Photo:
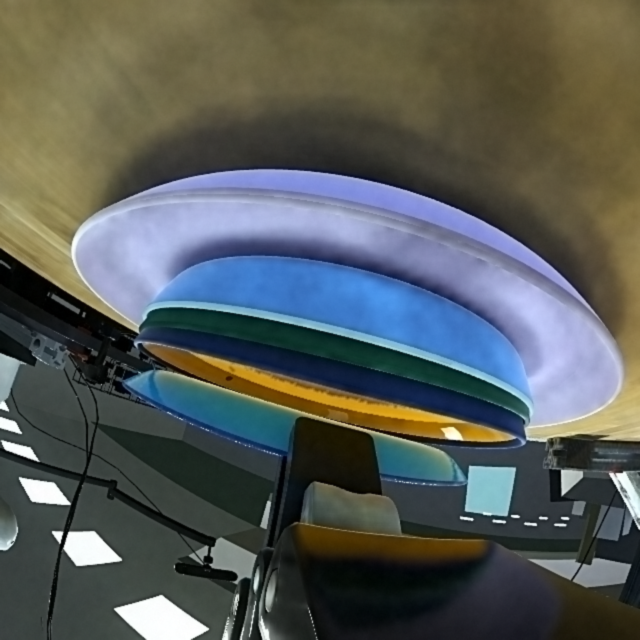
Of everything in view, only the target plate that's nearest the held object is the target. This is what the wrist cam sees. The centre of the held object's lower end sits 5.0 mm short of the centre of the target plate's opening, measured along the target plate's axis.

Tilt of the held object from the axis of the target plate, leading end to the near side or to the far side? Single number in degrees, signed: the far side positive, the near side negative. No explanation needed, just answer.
+0.6
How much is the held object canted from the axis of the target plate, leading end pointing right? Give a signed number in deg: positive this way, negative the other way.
+0.4
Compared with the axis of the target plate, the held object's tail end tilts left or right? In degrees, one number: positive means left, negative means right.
+0.4
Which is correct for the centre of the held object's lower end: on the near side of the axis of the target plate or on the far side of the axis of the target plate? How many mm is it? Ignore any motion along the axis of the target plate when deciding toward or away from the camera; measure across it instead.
Can't tell exactly from this view: somewhere between 5 mm to the far side and 34 mm to the far side. I'd look again from closer, or from another side.
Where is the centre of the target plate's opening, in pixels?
(325, 412)
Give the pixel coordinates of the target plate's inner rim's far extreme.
(319, 418)
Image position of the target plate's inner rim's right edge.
(486, 446)
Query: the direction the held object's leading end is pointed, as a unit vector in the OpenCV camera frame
[0.27, -0.90, 0.34]
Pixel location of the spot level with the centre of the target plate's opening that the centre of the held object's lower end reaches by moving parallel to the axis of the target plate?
(303, 408)
